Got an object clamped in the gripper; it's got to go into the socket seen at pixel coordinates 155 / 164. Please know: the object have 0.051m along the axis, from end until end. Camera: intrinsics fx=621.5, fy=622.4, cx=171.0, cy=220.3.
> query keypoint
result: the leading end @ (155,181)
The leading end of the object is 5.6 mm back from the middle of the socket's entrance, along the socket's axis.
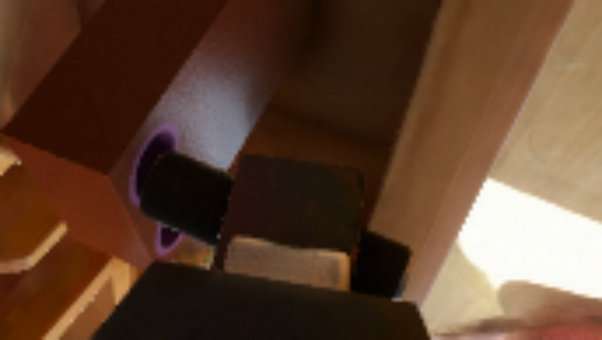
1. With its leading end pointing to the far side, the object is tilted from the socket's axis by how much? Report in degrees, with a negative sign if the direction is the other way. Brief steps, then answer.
If it were straight, the object would be seen about 63° from end-on
It's seen about 68° from end-on
Its rear end leans 68 - 63 = 5° to the far side, so its leading end points to the near side
Answer: -5
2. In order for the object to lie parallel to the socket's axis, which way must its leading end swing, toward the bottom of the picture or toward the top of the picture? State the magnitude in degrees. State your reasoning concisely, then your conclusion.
Leading end at (155,181)
50 mm back along its center line: (404,280)
If it were straight, that would be at (404,277)
The difference has a component of 3.0 px toward the bottom of the picture
At about 5.91 px/mm, that's 3.0 / 5.91 = 0.5 mm
Its rear end leans asin(0.5 / 50) = 1° that way, so its leading end points toward the top of the picture
Answer: down, 1°
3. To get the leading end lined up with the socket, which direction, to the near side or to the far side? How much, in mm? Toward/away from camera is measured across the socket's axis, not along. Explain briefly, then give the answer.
Leading end at (155,181), socket at (155,164)
Gap along the axis ≈ 5.6 mm
Pushed straight in, it lands at (132,172)
Its miss has a component of 18.9 px to the near side
Scale that way ≈ 2.28 px/mm
Offset = 18.9 / 2.28 = 8.3 mm
Answer: far side, 8.3 mm
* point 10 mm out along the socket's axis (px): (195,179)
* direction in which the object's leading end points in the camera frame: [-0.87, -0.36, 0.34]
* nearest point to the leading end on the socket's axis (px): (177,172)
